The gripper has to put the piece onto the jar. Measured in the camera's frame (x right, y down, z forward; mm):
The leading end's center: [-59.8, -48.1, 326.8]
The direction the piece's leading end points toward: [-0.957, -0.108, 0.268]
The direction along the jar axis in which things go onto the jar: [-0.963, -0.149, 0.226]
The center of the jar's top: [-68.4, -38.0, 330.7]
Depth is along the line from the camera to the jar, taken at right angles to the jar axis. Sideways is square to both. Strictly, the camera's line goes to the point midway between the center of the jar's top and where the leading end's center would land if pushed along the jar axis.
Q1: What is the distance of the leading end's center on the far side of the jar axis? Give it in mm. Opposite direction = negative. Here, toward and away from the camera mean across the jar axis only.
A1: -1.0
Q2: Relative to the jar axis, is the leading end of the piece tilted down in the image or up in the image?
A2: Down
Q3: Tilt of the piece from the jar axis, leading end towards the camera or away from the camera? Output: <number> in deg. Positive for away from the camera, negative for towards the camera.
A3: +2.3
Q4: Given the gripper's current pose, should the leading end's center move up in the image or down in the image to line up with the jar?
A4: Down
